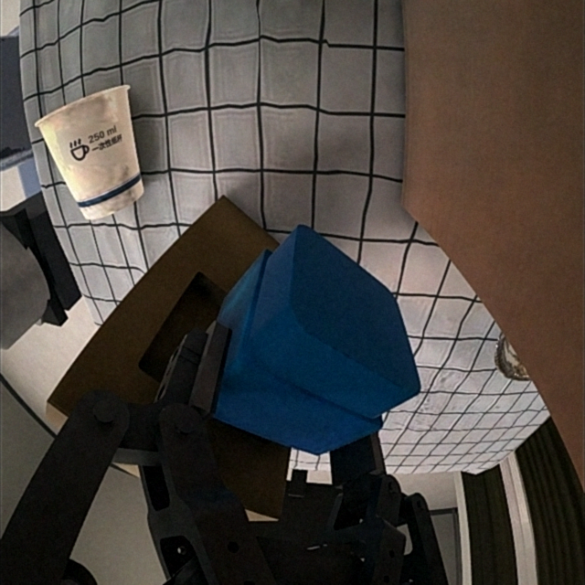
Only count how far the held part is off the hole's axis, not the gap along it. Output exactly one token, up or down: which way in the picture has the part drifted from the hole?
down
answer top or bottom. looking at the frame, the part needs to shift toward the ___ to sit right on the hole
top
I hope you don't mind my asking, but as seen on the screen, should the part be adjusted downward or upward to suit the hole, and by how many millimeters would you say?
Upward, 18.5 mm
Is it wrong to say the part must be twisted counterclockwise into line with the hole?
Yes
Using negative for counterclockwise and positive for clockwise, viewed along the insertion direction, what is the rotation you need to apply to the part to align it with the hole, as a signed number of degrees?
+4°
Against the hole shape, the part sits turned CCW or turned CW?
CCW
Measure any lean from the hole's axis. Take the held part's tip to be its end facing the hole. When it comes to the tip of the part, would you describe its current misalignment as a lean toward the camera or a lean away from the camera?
Away
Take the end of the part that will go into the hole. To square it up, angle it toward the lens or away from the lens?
Toward the lens
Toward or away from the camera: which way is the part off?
Away from the camera
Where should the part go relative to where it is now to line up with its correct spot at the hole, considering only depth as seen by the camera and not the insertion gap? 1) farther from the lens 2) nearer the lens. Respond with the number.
2
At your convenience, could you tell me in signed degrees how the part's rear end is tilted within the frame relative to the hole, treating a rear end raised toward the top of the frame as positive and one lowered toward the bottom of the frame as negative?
+5°
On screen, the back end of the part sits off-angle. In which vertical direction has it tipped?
Up
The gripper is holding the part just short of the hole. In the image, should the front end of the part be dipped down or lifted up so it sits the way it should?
up
